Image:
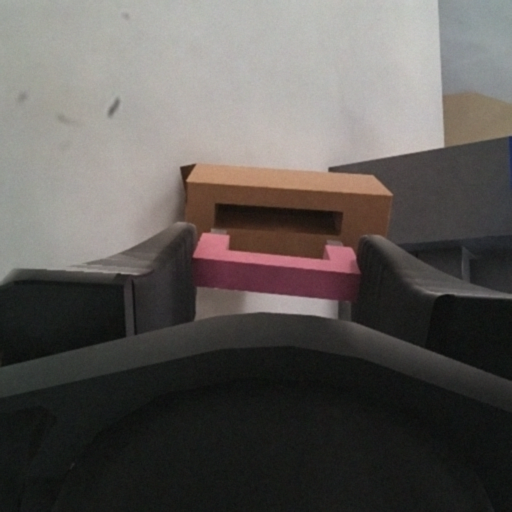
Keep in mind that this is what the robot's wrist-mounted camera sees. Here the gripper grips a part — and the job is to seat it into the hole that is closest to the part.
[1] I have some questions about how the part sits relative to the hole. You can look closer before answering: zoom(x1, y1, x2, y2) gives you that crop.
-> zoom(190, 80, 420, 310)
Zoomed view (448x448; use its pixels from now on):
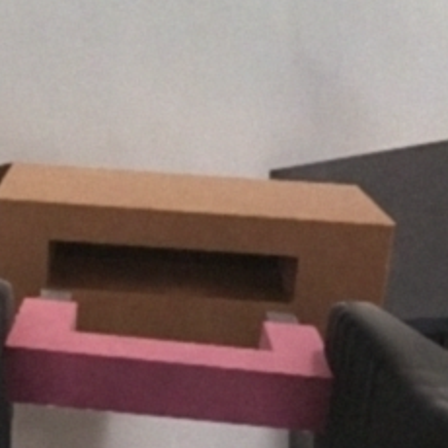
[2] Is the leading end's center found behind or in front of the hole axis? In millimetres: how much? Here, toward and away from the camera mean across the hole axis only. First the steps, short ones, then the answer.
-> Leading end at x=166, y=308, hole at x=172, y=271
Gap along the axis ≈ 16.6 mm
Pushed straight in, it lands at x=163, y=281
Its miss has a component of 8.3 px away from the viewer
Scale that way ≈ 5.38 px/mm
Offset = 8.3 / 5.38 = 1.5 mm
Final answer: 1.5 mm behind
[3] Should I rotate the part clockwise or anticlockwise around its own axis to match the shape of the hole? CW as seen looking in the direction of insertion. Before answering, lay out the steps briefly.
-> Across its leading end, its midline runs from x=48, y=296 to x=283, y=320
Matched to the hole, that would run from x=48, y=299 to x=283, y=316
So it's rolled about 2° clockwise
Final answer: anticlockwise
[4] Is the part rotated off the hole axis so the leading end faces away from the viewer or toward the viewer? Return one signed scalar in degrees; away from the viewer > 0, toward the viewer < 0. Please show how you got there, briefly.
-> If it were straight, the part would be seen about 17° from end-on
It's seen about 16° from end-on
Its back end leans 17 - 16 = 1° toward the viewer, so its leading end points away from the viewer
Final answer: 1
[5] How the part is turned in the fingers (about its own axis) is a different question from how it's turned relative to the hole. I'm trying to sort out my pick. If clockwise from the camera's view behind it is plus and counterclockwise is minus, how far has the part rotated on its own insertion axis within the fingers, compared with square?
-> 3°
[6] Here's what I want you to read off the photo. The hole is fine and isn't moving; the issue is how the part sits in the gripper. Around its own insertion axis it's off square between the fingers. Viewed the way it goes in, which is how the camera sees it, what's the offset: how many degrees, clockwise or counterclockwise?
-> 3 degrees clockwise
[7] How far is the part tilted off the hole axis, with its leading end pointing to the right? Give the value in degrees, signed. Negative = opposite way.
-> 1
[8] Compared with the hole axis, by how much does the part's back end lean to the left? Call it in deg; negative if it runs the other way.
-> 1
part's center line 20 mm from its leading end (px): x=167, y=344
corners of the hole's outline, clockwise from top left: x=48, y=239, x=299, y=256, x=293, y=303, x=46, y=287
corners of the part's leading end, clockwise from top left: x=49, y=287, x=284, y=311, x=282, y=328, x=48, y=305
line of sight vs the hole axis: 15 degrees
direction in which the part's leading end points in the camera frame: [0.02, -0.30, 0.95]
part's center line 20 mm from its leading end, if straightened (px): x=170, y=347
